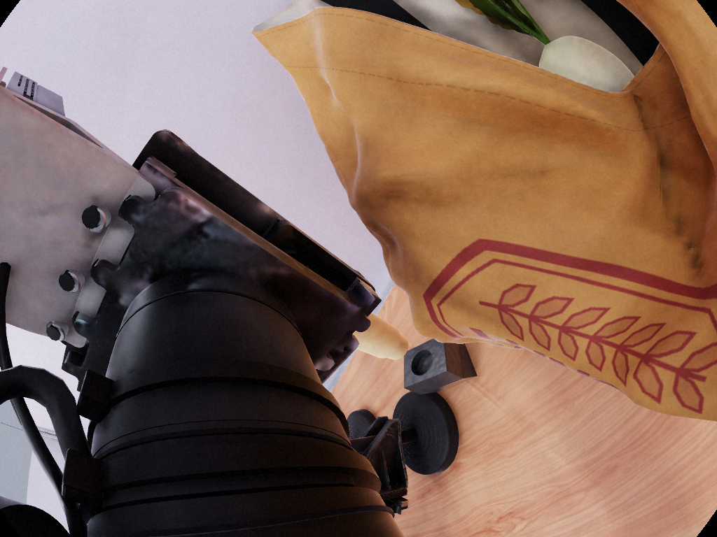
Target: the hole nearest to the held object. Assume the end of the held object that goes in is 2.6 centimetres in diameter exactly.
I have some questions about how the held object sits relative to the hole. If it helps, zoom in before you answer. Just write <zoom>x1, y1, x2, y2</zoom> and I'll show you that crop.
<zoom>320, 270, 450, 400</zoom>
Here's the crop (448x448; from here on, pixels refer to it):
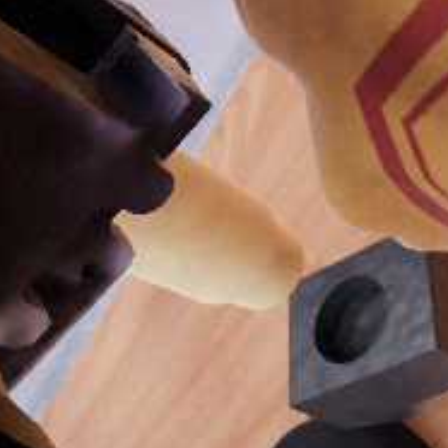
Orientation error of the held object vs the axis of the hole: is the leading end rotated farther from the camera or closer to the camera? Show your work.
If it were straight, the held object would be seen about 51° from end-on
It's seen about 35° from end-on
Its rear end leans 51 - 35 = 16° closer to the camera, so its leading end points farther from the camera
Answer: farther
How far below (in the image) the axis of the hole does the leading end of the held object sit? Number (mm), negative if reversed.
-2.4
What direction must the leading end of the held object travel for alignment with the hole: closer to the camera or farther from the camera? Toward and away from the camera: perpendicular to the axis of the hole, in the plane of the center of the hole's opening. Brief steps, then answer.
Leading end at (266, 266), hole at (349, 319)
Gap along the axis ≈ 31.9 mm
Pushed straight in, it lands at (340, 305)
Its miss has a component of 15.0 px farther from the camera
Scale that way ≈ 2.33 px/mm
Offset = 15.0 / 2.33 = 6.4 mm
Answer: closer
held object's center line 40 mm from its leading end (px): (183, 226)
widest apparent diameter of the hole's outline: 95 px
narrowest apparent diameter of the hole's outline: 65 px
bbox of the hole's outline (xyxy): [314, 275, 387, 363]
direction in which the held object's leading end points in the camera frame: [0.61, 0.45, 0.66]
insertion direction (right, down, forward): [0.76, 0.51, 0.41]
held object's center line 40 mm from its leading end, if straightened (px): (158, 209)
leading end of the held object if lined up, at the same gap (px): (275, 281)
